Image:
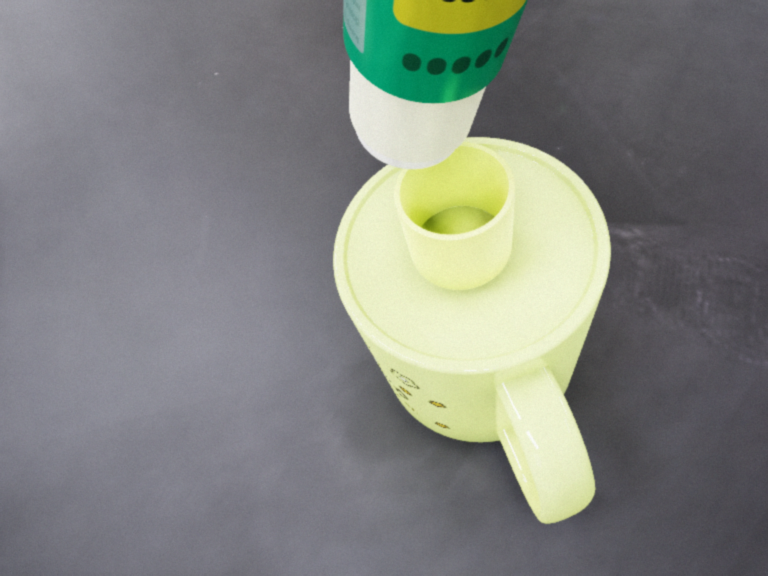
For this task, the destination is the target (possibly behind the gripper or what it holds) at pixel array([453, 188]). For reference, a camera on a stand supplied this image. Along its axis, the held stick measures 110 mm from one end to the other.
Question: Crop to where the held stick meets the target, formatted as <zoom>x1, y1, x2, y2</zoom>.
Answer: <zoom>250, 0, 680, 430</zoom>
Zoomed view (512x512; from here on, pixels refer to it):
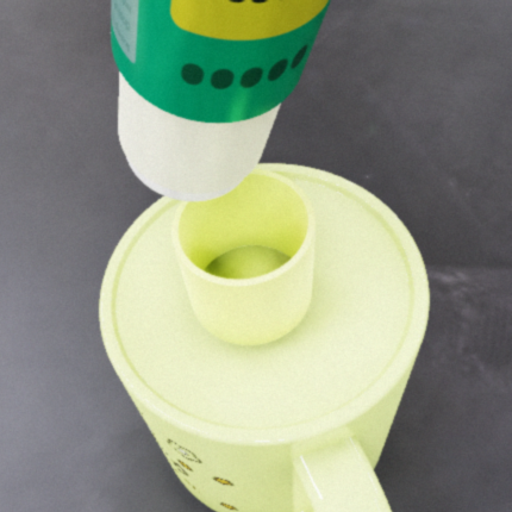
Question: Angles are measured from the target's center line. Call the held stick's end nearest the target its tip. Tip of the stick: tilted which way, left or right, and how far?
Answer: 15° to the left
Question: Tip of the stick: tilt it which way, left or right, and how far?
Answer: 15° to the right
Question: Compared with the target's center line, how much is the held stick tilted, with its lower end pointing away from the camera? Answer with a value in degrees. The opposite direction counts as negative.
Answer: 8
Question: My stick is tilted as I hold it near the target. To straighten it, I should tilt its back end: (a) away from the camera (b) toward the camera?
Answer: a
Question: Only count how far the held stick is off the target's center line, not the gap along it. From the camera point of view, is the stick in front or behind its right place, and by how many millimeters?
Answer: Behind, 4.8 mm
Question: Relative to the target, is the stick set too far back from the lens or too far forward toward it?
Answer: Too far back from the lens, 4.8 mm.
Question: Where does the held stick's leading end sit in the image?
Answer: (188, 147)
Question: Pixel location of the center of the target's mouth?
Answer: (241, 224)
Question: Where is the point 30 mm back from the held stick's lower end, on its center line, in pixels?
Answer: (214, 16)
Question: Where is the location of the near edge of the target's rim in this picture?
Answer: (251, 278)
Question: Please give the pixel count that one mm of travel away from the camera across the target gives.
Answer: 3.8
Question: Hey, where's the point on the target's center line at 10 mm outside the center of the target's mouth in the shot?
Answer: (238, 193)
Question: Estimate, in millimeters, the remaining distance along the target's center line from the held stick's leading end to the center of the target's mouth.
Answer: 20.1 mm
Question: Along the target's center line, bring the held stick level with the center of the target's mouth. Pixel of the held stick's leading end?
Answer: (202, 213)
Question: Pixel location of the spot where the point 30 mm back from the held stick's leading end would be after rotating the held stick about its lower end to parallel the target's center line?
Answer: (158, 1)
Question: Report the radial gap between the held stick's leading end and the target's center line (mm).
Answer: 9.4 mm
